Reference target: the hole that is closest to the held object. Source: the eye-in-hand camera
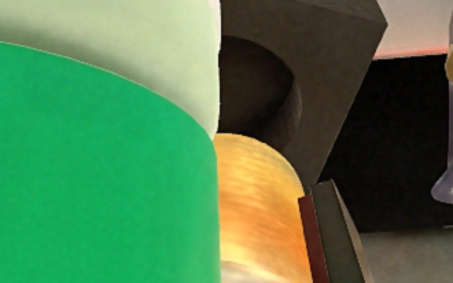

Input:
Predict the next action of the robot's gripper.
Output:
Swing the held object's rear end 4° to the right and 12° away from the viewer, pivoting on its leading end. Move the held object 4.8 mm toward the viewer. Then guide it straight in.
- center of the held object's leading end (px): [225, 202]
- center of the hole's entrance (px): [219, 110]
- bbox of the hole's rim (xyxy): [135, 35, 301, 174]
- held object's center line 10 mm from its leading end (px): [222, 221]
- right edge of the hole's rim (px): [301, 111]
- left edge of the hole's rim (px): [135, 110]
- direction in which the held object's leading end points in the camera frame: [0.01, -0.47, 0.88]
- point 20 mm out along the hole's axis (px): [219, 147]
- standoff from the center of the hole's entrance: 40.4 mm
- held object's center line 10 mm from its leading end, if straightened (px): [225, 227]
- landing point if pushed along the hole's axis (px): [224, 122]
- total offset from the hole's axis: 5.2 mm
